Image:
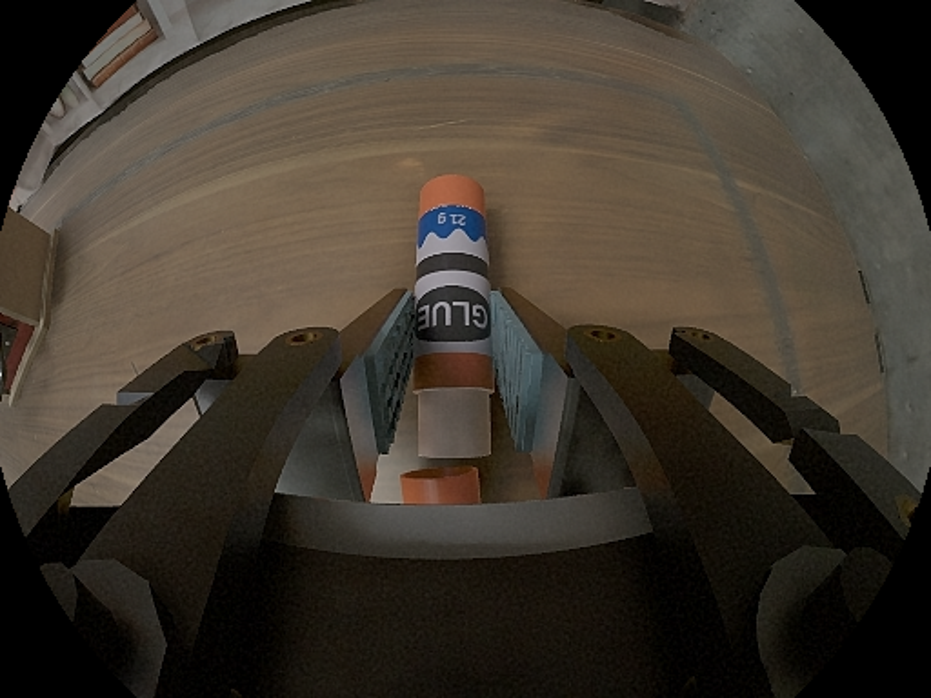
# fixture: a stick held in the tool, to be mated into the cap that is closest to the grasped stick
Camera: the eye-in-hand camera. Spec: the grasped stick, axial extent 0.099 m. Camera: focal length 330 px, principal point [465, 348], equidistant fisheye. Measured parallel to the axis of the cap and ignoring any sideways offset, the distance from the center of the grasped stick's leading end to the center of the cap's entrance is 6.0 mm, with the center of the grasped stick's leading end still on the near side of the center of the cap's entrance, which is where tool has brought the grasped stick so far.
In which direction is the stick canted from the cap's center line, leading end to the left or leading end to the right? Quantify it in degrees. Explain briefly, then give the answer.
Leading end at [454, 454]
50 mm back along its center line: [452, 305]
If it were straight, that would be at [441, 305]
The difference has a component of 11.7 px to the right
At about 2.91 px/mm, that's 11.7 / 2.91 = 4.0 mm
Its back end leans asin(4.0 / 50) = 5° that way, so its leading end points to the left
Answer: Left, 5°
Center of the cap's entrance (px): [438, 472]
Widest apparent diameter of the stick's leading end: 72 px
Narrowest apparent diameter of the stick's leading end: 6 px
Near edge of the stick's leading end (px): [456, 458]
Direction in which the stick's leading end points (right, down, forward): [0.02, 0.97, -0.23]
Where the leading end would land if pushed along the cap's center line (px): [456, 473]
